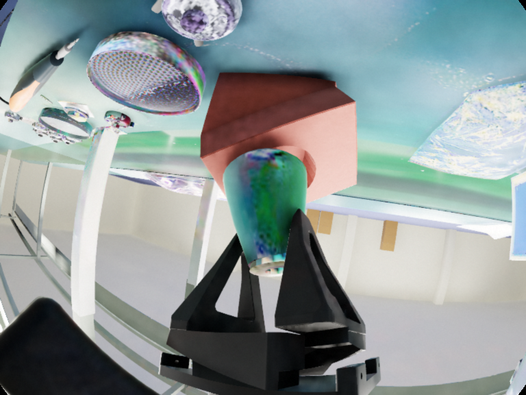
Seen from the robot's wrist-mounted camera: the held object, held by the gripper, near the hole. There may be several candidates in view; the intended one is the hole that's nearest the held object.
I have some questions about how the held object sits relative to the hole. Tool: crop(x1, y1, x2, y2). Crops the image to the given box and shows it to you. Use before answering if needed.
crop(130, 70, 400, 340)
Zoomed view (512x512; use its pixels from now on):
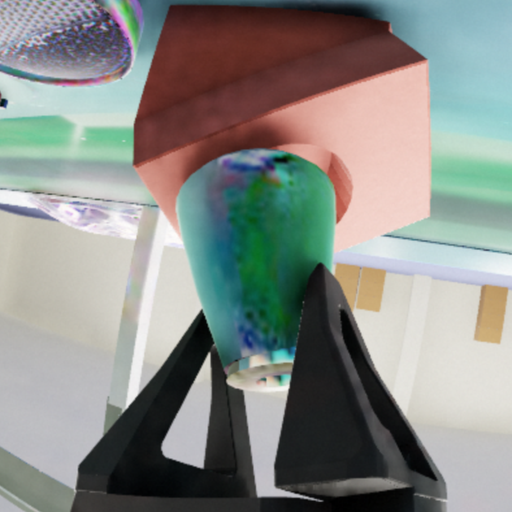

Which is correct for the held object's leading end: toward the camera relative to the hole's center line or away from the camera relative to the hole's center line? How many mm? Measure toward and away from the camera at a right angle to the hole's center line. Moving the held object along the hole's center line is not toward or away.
16 mm toward

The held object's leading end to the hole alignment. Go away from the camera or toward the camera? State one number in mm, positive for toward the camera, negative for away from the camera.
-16

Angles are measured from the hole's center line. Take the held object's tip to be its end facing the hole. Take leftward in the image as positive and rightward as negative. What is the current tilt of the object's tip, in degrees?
-10°

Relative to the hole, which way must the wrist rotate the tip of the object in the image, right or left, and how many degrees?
Left, 10 degrees

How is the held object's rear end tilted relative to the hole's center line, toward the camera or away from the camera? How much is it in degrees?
6 deg away

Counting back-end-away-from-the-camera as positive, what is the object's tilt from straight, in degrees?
6 degrees
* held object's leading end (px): (255, 200)
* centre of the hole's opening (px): (284, 205)
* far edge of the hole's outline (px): (299, 249)
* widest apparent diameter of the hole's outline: 147 px
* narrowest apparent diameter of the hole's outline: 104 px
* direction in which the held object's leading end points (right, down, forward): [-0.07, -0.82, 0.57]
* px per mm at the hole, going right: 2.3
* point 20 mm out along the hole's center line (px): (297, 237)
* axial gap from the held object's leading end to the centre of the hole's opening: 8 mm
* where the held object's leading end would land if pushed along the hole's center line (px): (250, 187)
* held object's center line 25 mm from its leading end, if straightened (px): (270, 245)
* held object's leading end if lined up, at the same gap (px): (289, 218)
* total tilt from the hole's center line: 12 deg
